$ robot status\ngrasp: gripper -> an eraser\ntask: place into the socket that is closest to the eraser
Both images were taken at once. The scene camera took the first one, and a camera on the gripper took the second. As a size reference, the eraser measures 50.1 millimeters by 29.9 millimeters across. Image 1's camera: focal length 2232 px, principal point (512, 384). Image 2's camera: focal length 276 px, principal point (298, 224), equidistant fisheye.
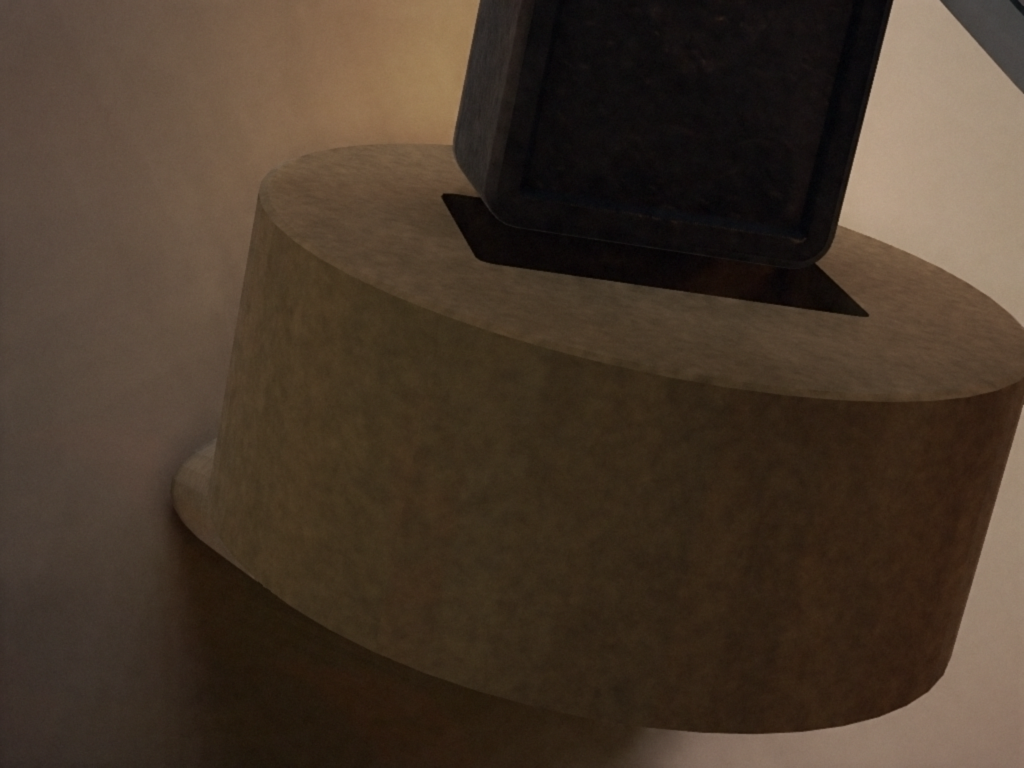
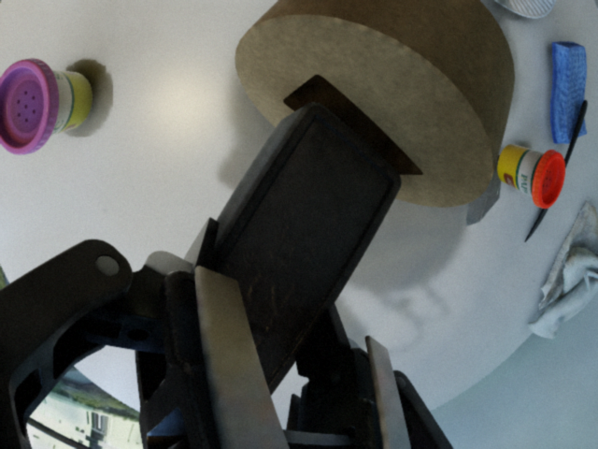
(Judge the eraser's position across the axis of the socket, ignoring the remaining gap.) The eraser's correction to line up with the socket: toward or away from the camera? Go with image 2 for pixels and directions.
Toward

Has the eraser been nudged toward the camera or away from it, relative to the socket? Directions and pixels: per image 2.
Away from it
